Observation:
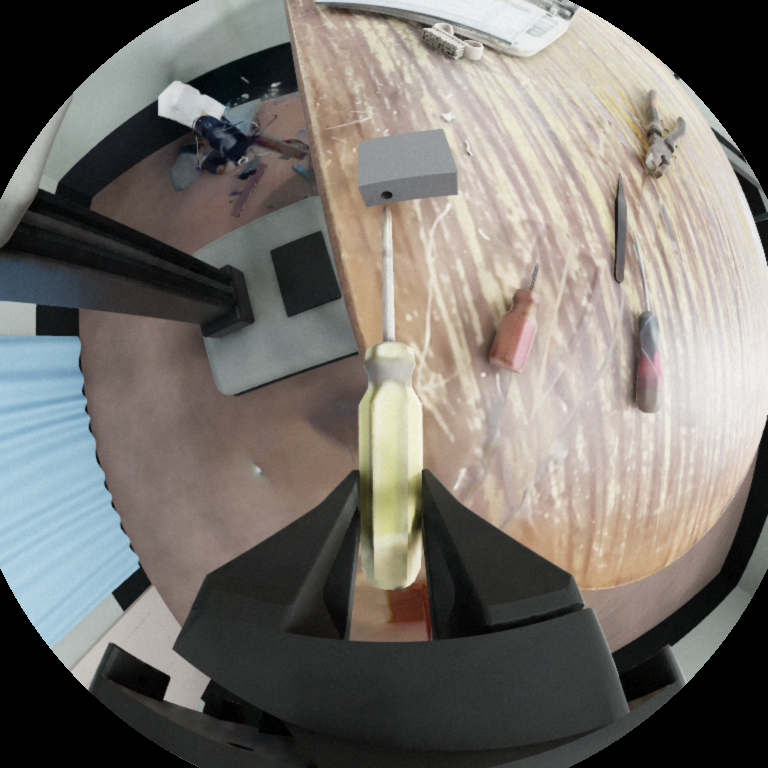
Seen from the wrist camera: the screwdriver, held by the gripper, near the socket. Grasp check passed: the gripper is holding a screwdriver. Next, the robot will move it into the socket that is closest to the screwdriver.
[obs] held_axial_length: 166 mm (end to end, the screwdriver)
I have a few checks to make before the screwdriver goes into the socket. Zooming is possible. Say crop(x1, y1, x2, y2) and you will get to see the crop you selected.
crop(360, 150, 460, 250)
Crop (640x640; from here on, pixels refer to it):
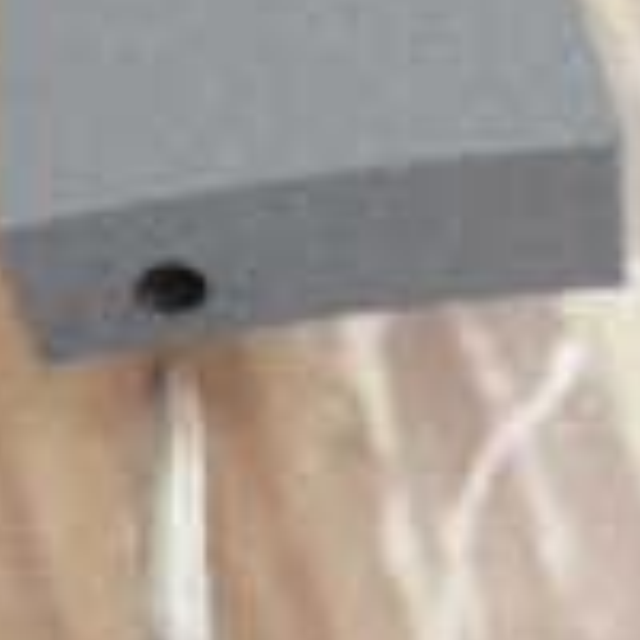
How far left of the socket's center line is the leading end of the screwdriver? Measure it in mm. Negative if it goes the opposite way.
+0.7
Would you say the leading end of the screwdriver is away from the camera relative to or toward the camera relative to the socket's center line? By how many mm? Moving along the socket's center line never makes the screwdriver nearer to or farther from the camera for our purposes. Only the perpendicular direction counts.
1.6 mm away
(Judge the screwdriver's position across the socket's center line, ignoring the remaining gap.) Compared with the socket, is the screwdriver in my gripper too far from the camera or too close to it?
It's too far from the camera.
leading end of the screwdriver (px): (166, 362)
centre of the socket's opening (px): (170, 290)
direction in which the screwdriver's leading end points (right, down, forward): [-0.01, -0.99, 0.12]
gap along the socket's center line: 6.6 mm
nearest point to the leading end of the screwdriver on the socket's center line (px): (174, 347)
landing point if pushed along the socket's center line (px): (162, 305)
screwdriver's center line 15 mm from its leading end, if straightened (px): (174, 505)
